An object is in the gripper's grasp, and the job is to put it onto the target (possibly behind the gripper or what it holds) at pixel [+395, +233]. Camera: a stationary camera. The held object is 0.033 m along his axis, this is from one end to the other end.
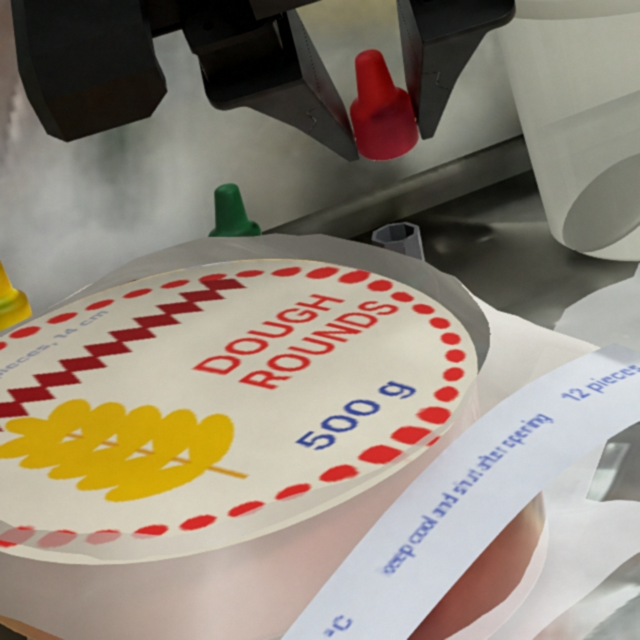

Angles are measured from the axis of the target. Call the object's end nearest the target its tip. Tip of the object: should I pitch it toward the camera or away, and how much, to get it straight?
Toward, 8°
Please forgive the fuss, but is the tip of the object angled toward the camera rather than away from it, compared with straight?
No
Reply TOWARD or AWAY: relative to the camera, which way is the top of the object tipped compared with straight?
TOWARD
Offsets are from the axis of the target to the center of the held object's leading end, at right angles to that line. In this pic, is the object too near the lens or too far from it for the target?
Too near
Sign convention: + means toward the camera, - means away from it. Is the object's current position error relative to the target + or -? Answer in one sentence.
The error is +.
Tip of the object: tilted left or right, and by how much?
Right by 5°
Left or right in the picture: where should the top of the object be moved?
Right
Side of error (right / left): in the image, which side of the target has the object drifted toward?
Right
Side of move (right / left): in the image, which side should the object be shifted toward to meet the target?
Left
